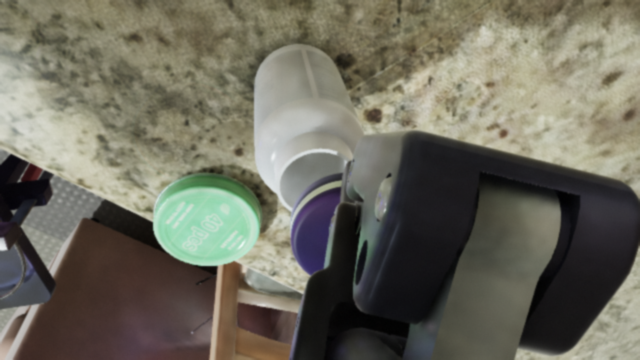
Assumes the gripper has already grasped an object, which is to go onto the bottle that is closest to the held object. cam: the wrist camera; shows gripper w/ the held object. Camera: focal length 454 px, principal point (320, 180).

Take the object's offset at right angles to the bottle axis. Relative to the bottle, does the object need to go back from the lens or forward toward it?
Forward toward the lens, 3 mm.

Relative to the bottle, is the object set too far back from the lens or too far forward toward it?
Too far back from the lens, 3 mm.

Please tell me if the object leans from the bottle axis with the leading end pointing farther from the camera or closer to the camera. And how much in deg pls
farther, 8 degrees

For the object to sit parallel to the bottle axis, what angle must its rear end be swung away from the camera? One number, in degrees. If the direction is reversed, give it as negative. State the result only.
8

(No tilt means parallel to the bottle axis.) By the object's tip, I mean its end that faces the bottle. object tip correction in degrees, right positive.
-2

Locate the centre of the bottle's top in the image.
(317, 184)

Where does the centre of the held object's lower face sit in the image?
(344, 220)

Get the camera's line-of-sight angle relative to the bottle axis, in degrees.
36 degrees

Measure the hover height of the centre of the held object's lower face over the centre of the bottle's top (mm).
22 mm

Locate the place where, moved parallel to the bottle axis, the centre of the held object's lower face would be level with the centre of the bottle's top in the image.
(335, 186)
